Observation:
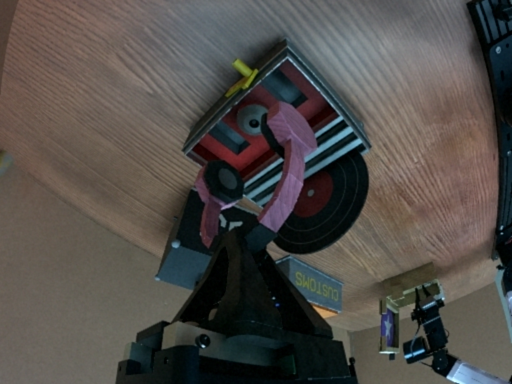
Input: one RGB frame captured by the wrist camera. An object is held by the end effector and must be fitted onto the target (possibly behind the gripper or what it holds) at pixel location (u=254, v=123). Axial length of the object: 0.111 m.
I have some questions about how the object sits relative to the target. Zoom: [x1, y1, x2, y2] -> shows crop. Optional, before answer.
[150, 110, 310, 270]
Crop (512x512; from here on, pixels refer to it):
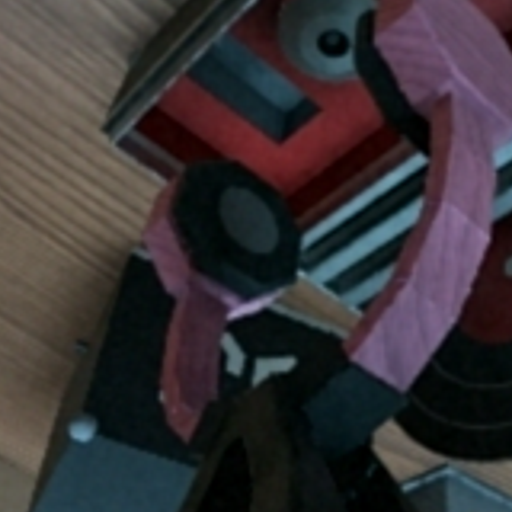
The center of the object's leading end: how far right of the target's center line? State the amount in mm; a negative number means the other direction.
2.0
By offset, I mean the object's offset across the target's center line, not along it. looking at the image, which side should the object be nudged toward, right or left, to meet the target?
left
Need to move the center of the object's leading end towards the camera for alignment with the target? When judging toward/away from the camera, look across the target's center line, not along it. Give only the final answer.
Yes
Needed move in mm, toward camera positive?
4.3 mm
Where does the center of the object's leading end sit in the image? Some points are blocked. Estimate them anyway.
(330, 114)
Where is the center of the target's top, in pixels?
(333, 44)
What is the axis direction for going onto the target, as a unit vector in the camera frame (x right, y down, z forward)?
[0.07, -0.73, 0.69]
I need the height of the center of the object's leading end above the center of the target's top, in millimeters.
32.2
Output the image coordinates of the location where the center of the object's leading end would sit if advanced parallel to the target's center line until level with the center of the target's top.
(338, 56)
